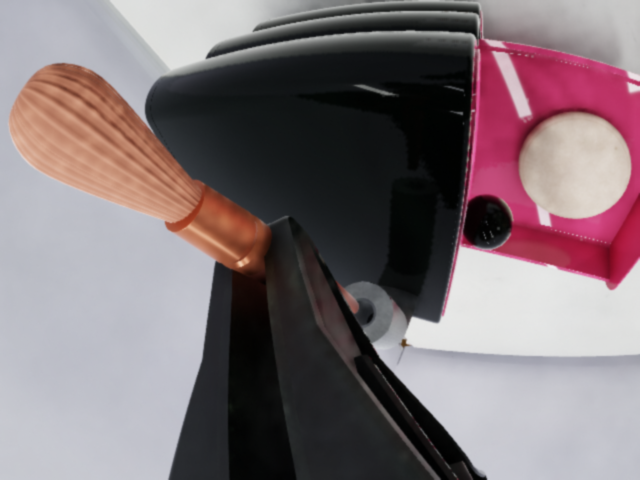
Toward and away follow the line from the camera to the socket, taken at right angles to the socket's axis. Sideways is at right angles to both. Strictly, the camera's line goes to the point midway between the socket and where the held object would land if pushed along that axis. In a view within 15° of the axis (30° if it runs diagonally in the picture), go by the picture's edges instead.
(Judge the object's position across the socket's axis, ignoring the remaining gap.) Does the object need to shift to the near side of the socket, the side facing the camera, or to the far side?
near
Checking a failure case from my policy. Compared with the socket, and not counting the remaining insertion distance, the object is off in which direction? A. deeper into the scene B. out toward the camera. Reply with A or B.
A
